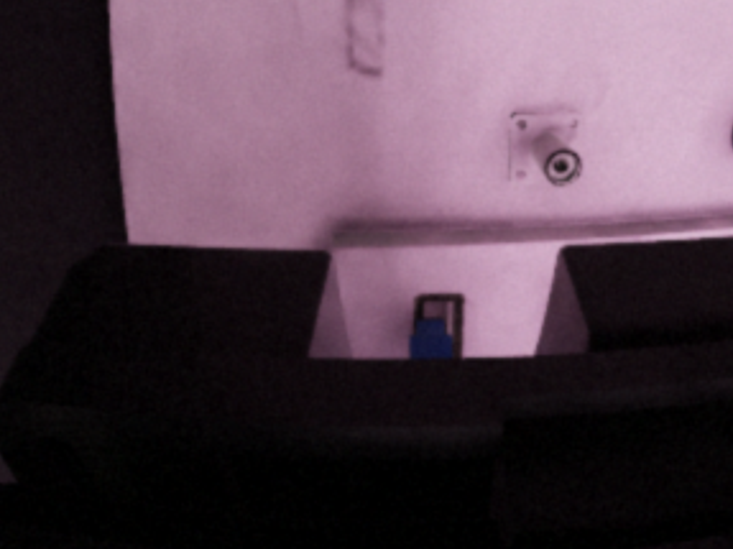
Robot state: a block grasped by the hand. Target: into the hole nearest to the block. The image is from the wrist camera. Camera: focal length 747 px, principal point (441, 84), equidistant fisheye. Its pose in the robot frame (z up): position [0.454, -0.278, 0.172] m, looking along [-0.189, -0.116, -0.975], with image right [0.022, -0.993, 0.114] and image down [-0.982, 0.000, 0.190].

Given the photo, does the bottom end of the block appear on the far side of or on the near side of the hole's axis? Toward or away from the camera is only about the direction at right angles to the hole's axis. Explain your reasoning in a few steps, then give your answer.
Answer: Leading end at (431, 350), hole at (438, 336)
Gap along the axis ≈ 2.4 mm
Pushed straight in, it lands at (430, 345)
Its miss has a component of 7.3 px to the far side
Scale that way ≈ 3.47 px/mm
Offset = 7.3 / 3.47 = 2.1 mm
So: Far side

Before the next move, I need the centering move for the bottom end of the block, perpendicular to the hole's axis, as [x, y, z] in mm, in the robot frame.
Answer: [2.5, -1.8, 0.0]

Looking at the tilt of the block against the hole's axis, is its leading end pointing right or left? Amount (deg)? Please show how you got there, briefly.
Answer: Leading end at (431, 350)
10 mm back along its center line: (432, 373)
If it were straight, that would be at (435, 372)
The difference has a component of 3.7 px left
At about 4.39 px/mm, that's 3.7 / 4.39 = 0.8 mm
Its back end leans asin(0.8 / 10) = 5° that way, so its leading end points right
So: 5 deg right

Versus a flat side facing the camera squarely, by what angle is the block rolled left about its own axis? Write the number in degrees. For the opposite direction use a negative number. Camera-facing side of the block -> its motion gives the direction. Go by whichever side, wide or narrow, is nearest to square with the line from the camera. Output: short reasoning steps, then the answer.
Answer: Across its leading end, its midline runs from (417, 351) to (444, 350)
Square to the camera, that would run from (417, 350) to (444, 350)
So it's rolled about 1° left
So: 1

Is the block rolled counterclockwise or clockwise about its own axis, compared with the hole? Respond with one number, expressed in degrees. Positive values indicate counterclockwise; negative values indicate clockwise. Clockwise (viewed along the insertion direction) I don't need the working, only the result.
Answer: 3

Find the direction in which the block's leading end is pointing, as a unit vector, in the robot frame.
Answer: [0.00, -0.09, -1.00]

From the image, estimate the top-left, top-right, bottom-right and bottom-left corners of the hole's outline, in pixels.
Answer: (422, 302), (454, 300), (452, 368), (422, 370)

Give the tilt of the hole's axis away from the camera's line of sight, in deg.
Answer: 31

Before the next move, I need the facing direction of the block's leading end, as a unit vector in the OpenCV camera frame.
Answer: [-0.03, -0.19, 0.98]

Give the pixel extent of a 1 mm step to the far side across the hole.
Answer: 3.5

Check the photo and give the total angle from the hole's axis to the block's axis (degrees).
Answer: 5

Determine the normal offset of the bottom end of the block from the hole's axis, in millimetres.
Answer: 3.1
